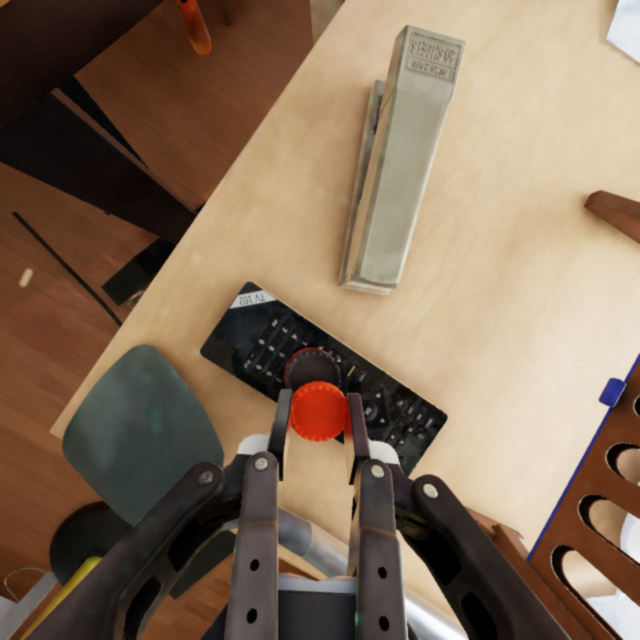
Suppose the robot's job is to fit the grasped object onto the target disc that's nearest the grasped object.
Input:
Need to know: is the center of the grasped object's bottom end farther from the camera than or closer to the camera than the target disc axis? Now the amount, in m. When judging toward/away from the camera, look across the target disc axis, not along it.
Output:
farther, 0.016 m
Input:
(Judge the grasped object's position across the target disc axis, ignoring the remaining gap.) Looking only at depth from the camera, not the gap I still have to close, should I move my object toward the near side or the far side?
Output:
Toward the near side.
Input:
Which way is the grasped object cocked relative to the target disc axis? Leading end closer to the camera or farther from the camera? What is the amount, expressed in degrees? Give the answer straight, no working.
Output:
closer, 3°
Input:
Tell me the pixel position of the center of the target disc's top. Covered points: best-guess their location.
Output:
(313, 379)
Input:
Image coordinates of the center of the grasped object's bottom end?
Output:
(318, 408)
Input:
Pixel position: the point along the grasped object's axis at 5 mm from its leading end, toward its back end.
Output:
(318, 413)
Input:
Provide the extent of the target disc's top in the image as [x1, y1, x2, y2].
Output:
[284, 351, 341, 406]
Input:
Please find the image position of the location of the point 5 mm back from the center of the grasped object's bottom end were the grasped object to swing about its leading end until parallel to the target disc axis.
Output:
(319, 412)
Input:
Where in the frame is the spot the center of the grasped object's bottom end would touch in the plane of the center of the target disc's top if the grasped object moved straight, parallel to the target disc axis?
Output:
(317, 405)
